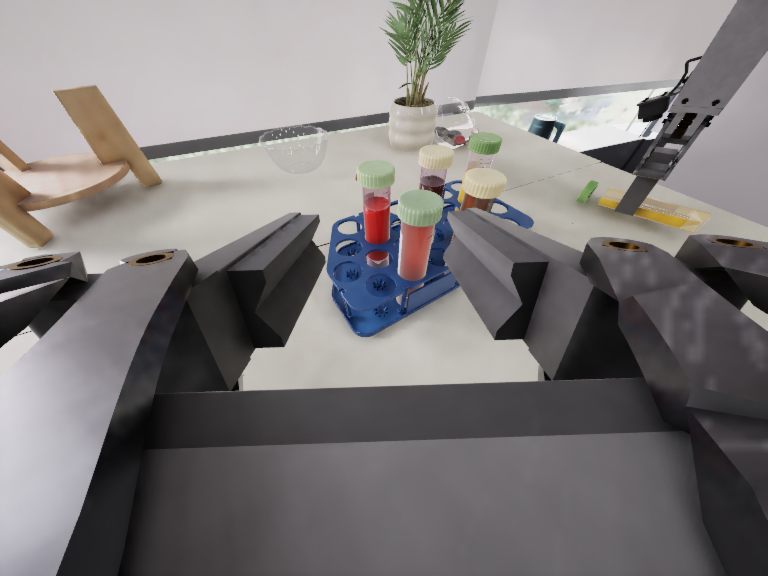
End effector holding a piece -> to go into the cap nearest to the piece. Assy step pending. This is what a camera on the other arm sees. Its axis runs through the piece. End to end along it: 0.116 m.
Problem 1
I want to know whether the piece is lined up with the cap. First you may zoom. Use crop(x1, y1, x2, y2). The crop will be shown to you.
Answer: crop(550, 140, 670, 260)
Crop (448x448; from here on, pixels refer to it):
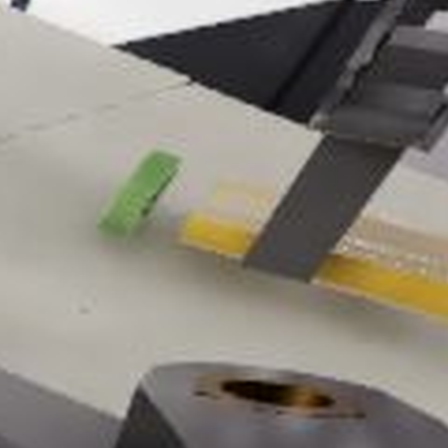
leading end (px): (198, 208)
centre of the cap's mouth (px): (154, 199)
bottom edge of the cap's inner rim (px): (130, 231)
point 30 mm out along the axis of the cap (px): (231, 227)
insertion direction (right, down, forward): [-0.69, -0.57, 0.45]
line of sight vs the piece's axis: 87 degrees
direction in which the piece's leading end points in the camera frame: [-0.70, -0.51, 0.50]
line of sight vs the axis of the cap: 86 degrees
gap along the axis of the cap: 15.8 mm
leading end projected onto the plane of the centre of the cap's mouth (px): (158, 193)
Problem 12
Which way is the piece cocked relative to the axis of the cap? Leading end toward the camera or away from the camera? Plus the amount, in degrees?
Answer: away, 1 degree
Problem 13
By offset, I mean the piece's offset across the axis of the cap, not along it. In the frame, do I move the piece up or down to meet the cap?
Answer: down
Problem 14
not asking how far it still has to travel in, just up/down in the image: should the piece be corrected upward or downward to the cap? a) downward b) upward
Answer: a
